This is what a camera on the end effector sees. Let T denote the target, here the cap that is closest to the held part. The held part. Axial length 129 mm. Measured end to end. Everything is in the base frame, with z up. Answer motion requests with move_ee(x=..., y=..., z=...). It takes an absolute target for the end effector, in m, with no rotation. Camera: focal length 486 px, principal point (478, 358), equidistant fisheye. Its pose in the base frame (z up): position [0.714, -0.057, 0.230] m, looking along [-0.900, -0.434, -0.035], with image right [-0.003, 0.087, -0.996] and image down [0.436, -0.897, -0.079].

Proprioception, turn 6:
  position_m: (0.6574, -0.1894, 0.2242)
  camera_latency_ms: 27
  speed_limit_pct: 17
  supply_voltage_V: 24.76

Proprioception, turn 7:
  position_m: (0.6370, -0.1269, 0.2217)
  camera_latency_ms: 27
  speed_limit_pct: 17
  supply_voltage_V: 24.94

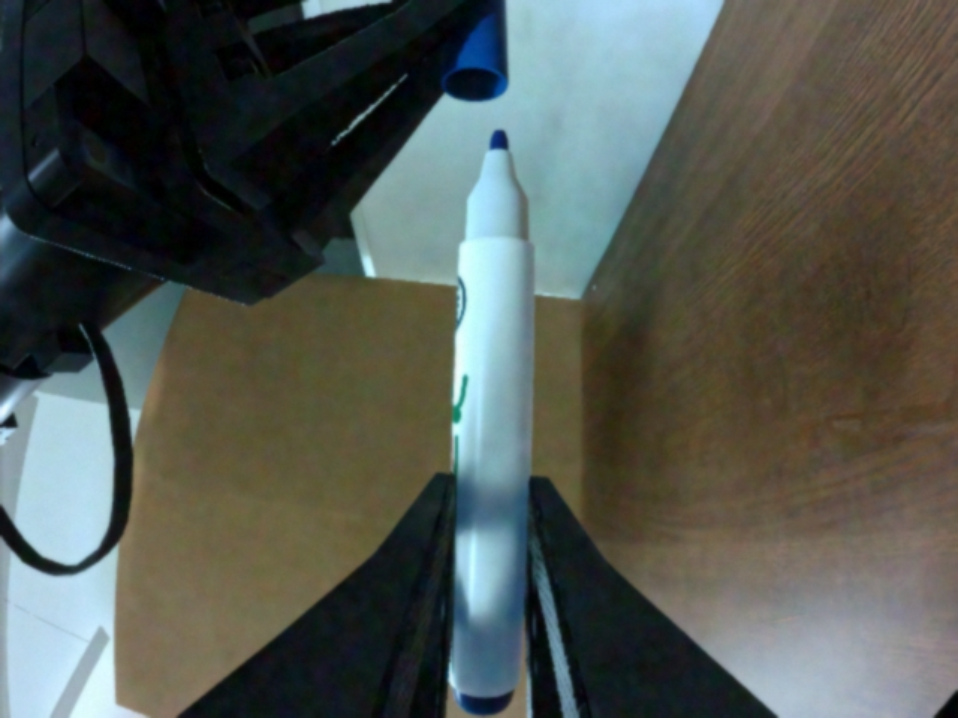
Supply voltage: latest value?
24.94 V
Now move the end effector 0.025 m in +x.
move_ee(x=0.6620, y=-0.1269, z=0.2217)
